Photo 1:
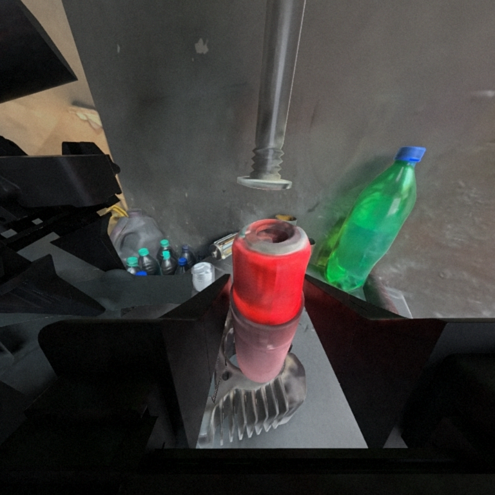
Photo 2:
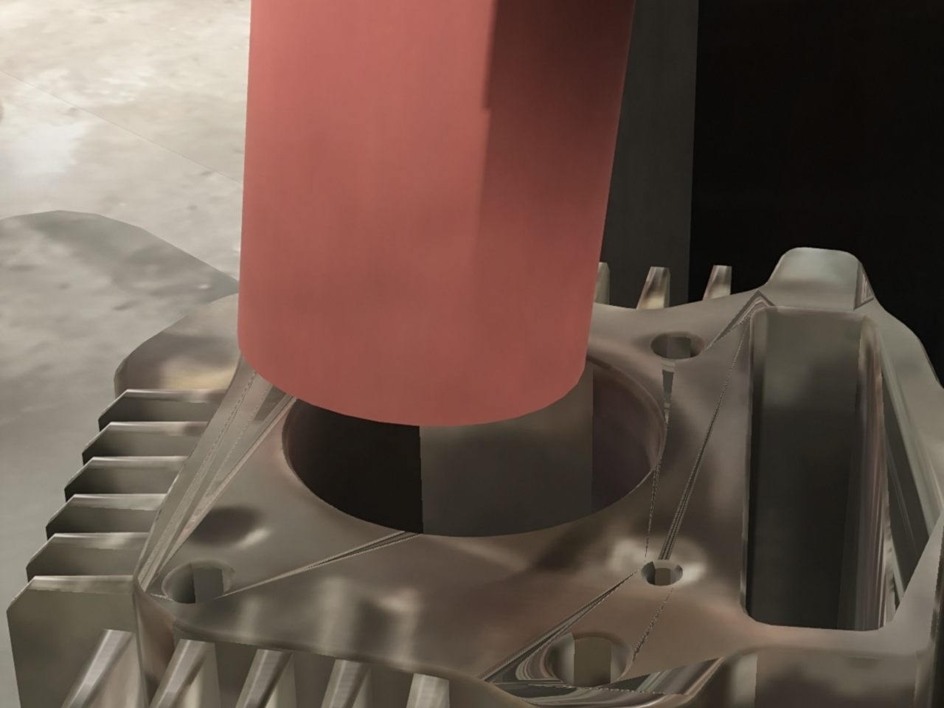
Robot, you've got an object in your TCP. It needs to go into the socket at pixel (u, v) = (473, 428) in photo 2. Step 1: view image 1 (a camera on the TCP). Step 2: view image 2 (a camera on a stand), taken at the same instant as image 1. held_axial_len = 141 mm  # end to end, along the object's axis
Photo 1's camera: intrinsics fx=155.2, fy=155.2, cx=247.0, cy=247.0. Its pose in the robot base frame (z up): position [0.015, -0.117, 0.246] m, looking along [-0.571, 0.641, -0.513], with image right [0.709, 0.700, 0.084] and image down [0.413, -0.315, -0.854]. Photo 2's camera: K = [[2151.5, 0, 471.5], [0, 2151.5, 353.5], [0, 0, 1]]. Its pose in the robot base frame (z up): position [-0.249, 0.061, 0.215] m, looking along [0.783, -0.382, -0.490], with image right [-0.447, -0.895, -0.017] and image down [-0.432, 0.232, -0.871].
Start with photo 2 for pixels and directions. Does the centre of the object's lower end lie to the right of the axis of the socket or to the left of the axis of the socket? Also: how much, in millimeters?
Left, 7.7 mm
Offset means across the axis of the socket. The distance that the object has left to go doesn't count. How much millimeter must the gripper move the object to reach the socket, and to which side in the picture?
7.7 mm to the right
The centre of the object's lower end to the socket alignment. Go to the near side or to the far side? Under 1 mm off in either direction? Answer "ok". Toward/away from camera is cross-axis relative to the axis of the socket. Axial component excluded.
Near side
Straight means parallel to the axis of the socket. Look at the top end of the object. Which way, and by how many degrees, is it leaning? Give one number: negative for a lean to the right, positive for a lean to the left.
-6.4°
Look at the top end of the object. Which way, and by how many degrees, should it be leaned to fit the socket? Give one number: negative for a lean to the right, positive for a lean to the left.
+6.4°
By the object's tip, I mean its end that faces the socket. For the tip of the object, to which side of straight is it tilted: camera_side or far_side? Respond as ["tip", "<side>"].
["tip", "camera_side"]
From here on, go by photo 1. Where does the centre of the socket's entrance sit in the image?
(247, 343)
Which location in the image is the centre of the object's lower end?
(259, 352)
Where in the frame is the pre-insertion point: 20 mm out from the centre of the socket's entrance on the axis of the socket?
(248, 332)
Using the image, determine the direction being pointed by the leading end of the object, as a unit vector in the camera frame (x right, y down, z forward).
[0.00, 0.81, 0.59]
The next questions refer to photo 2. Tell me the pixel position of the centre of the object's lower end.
(411, 343)
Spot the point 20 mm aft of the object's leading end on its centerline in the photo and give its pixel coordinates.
(424, 203)
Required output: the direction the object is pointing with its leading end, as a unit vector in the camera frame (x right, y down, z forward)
[-0.09, 0.89, 0.44]
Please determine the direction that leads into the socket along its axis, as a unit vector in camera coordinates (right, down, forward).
[0.02, 0.87, 0.49]
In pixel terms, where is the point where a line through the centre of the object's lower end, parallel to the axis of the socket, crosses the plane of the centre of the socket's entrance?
(412, 372)
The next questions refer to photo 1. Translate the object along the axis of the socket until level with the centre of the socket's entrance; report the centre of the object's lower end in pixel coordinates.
(259, 355)
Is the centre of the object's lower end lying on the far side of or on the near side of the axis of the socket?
Near side
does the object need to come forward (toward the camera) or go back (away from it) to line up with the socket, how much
back, 8.0 mm
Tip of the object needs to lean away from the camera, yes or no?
No
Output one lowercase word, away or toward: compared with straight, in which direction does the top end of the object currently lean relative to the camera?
toward
